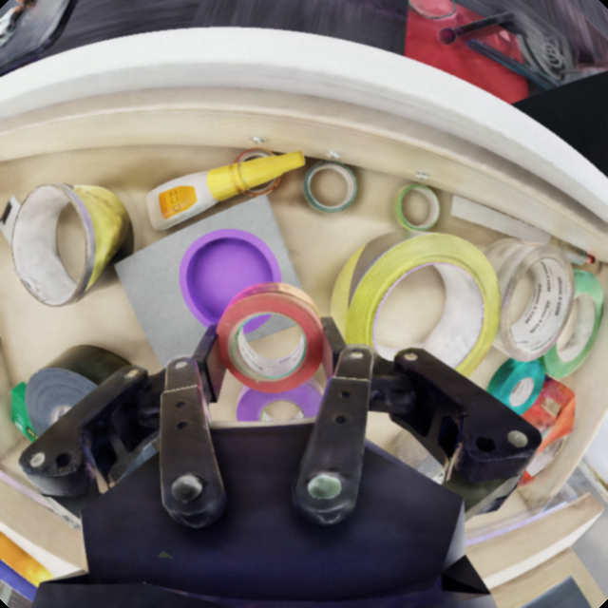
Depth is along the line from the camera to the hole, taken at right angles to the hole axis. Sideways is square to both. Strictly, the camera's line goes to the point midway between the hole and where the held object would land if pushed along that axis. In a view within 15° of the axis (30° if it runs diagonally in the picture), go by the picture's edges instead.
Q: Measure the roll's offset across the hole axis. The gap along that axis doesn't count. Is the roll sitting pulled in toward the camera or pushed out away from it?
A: Pushed out away from the camera, 4.1 mm.

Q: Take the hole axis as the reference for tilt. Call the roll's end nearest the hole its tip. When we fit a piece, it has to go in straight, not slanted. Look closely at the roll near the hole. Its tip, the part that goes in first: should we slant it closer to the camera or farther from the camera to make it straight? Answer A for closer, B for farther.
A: B

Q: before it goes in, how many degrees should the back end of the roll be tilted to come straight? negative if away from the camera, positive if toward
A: +3°

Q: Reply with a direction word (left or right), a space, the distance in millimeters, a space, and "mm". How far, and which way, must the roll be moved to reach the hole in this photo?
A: left 32.5 mm

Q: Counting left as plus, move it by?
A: 32.5 mm

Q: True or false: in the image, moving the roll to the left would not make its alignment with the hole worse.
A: True
